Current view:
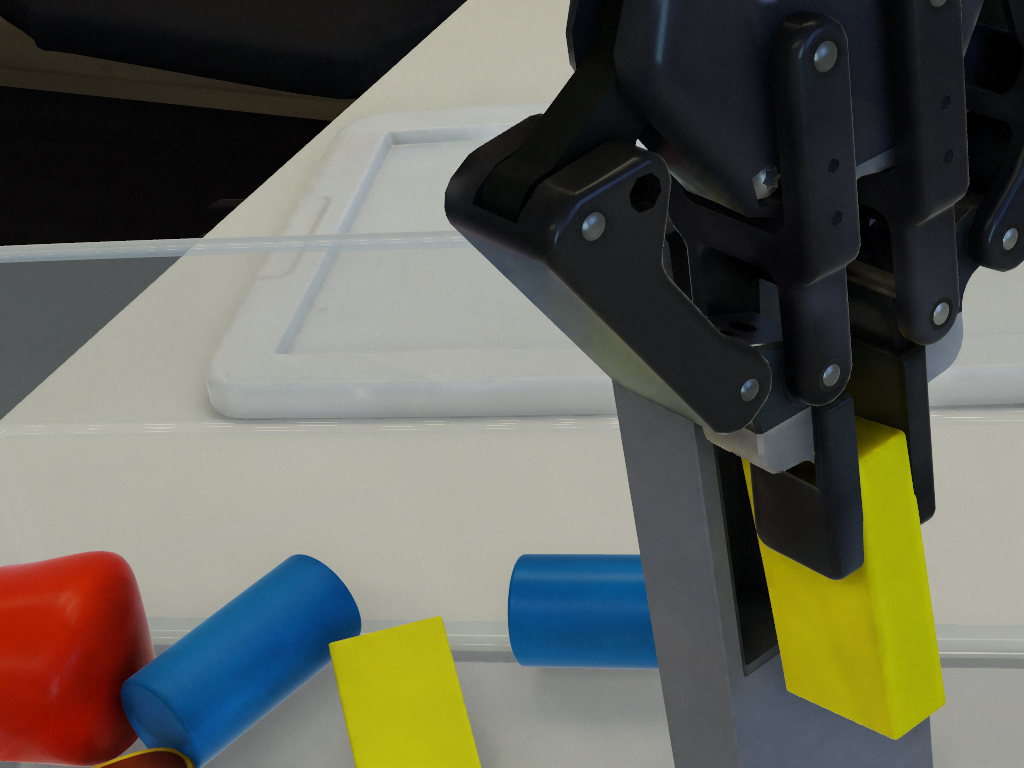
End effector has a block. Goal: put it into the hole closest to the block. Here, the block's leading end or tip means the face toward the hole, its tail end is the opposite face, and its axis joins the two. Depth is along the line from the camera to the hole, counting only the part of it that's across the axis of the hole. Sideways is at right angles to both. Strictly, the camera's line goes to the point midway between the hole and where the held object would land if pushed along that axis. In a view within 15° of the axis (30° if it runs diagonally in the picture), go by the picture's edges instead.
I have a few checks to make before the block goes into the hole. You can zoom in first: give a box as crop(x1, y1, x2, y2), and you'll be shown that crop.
crop(464, 208, 1024, 768)
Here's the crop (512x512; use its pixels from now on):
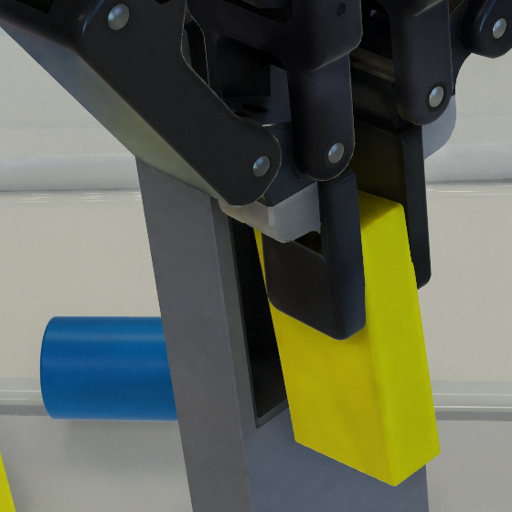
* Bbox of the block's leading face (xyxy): [245, 169, 341, 443]
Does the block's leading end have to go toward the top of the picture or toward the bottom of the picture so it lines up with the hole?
Up
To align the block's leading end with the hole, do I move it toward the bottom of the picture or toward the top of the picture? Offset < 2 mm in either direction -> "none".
Up
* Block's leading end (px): (295, 309)
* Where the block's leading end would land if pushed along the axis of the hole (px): (268, 294)
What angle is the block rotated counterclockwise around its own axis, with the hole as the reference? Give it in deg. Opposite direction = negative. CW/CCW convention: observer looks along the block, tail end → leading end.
-1.9
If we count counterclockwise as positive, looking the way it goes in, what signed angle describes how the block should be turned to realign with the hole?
1.9°
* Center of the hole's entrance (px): (274, 283)
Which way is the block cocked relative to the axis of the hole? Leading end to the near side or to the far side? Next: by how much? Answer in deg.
5.6° to the far side
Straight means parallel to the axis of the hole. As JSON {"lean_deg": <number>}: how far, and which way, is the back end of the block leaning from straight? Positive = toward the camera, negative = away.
{"lean_deg": 5.6}
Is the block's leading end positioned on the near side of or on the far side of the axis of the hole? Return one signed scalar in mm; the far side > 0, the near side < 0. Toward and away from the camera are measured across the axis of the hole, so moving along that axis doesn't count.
0
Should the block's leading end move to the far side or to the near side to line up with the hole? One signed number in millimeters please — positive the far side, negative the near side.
0
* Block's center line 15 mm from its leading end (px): (347, 330)
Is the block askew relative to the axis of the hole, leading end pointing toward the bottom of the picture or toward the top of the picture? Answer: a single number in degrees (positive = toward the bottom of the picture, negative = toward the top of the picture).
5.3
